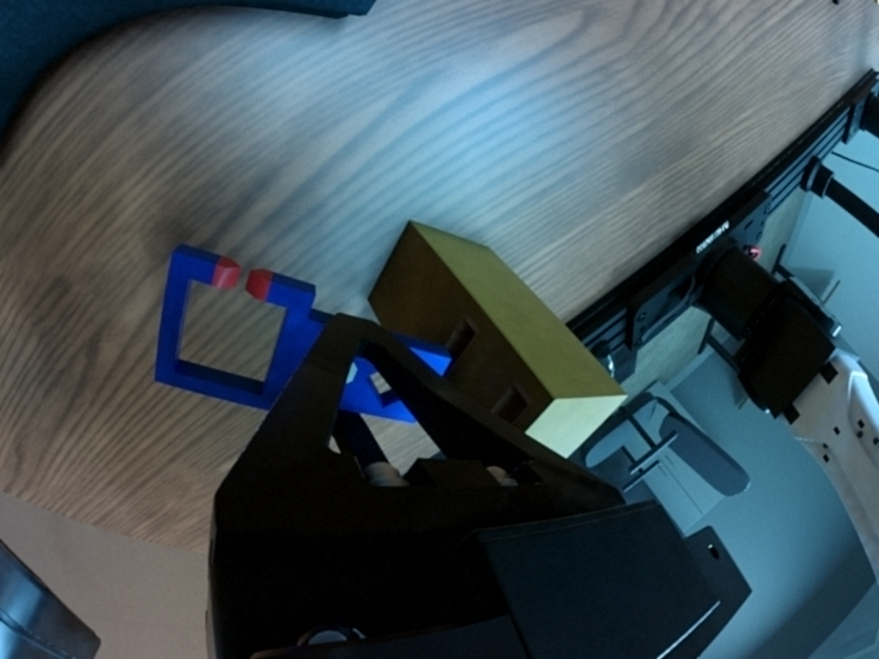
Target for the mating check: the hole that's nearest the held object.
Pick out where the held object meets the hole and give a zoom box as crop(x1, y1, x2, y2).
crop(100, 140, 600, 640)
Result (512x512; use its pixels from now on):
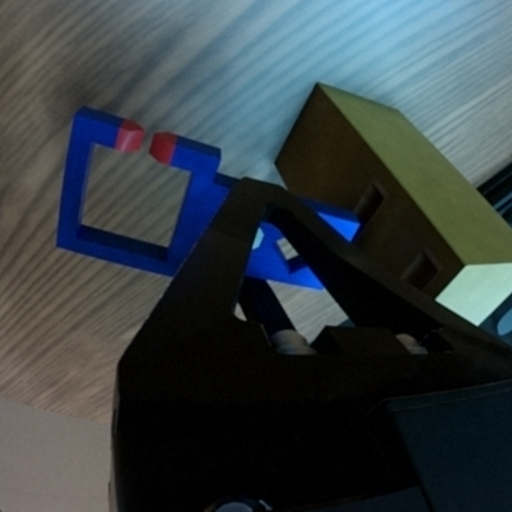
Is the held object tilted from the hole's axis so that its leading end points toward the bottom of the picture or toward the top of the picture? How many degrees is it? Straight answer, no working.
Down, 10 degrees
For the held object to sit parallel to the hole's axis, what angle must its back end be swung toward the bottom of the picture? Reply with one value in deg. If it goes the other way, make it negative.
10
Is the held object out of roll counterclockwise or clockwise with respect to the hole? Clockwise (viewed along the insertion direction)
Counterclockwise
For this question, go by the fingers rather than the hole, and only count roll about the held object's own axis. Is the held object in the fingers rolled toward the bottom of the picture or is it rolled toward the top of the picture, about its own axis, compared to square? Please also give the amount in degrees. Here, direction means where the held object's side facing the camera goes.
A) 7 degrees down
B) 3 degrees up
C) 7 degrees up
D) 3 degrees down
C
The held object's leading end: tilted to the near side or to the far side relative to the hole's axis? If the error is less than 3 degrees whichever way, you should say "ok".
Near side
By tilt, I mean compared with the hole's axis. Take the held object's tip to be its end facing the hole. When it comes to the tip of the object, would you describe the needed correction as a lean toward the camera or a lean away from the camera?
Away
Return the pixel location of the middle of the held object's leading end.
(338,252)
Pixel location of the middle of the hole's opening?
(356,222)
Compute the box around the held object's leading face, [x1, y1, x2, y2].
[318, 211, 360, 291]
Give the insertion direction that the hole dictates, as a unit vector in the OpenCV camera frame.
[0.76, 0.11, 0.64]
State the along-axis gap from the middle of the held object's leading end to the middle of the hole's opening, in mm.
7.1 mm
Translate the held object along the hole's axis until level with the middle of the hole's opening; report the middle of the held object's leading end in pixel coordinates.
(354,252)
